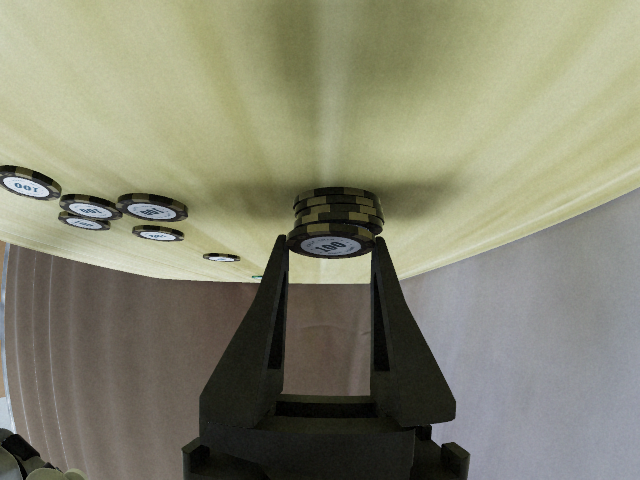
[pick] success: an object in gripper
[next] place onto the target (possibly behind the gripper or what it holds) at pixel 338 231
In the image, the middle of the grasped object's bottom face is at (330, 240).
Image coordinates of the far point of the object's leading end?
(331, 252)

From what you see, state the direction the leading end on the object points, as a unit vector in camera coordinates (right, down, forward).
[0.03, -0.94, 0.33]

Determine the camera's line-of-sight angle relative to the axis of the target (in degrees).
76 degrees

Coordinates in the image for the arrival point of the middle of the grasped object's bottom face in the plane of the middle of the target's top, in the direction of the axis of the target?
(330, 232)

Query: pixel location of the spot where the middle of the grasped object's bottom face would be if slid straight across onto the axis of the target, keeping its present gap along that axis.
(338, 239)

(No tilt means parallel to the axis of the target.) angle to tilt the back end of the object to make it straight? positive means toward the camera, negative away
-7°

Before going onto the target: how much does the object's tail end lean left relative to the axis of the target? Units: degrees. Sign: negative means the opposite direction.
1

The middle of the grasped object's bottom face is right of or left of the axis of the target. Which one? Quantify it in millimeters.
Left, 3.3 mm

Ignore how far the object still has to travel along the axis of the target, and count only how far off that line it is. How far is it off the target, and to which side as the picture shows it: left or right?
3.3 mm to the left
